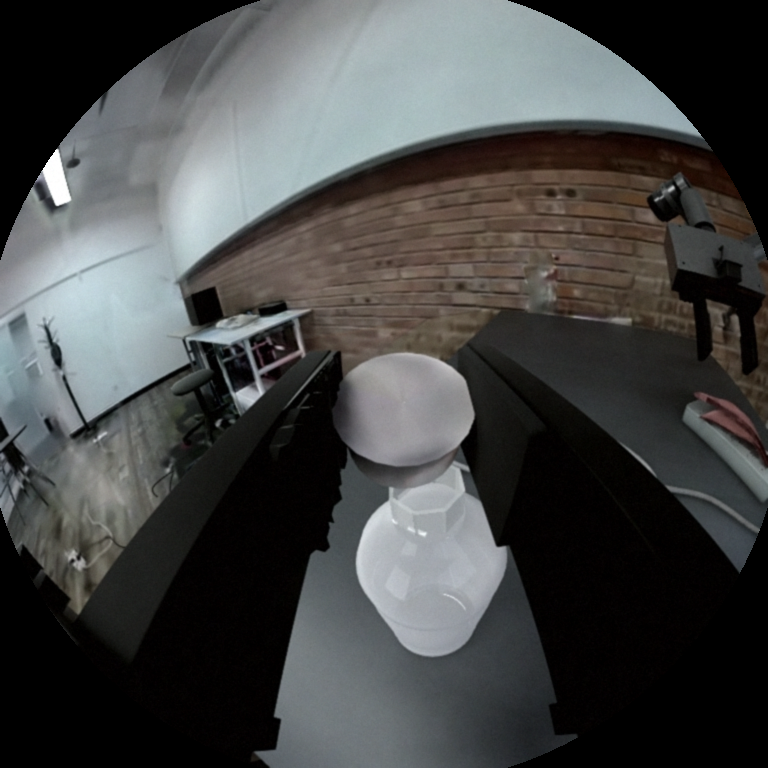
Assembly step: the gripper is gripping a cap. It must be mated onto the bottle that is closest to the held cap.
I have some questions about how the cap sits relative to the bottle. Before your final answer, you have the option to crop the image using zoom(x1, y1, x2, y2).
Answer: zoom(280, 350, 490, 560)
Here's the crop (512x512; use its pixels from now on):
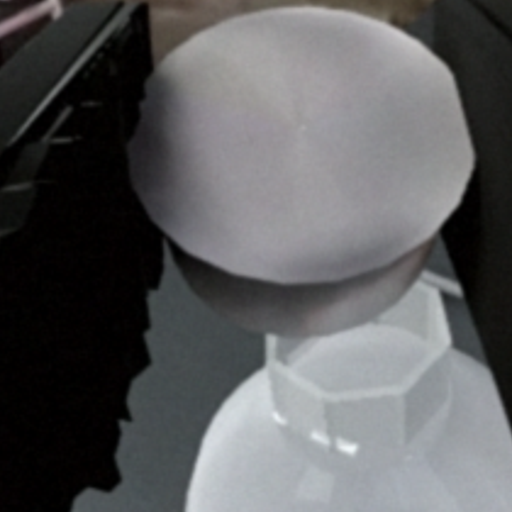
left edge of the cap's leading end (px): (166, 221)
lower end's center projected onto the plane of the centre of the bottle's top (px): (318, 332)
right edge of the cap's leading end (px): (433, 200)
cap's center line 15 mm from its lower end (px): (300, 132)
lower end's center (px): (301, 212)
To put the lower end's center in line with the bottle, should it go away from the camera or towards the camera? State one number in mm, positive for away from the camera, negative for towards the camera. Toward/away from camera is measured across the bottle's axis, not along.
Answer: 0.3
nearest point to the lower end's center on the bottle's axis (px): (344, 205)
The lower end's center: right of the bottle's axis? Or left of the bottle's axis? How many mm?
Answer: left, 5.2 mm
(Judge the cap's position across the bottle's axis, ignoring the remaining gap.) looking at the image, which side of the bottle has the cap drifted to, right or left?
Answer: left
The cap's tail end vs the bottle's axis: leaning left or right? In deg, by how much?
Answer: right, 5 deg
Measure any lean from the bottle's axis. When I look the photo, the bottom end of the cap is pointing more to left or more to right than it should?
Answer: left
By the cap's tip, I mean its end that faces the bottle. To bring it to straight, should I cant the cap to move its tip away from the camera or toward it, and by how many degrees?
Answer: Tip toward the camera, 20°
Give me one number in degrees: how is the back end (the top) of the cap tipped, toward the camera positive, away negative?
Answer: +20°
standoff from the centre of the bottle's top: 21.2 mm
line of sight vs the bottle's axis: 42 deg
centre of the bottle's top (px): (356, 326)
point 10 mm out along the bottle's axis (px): (351, 274)
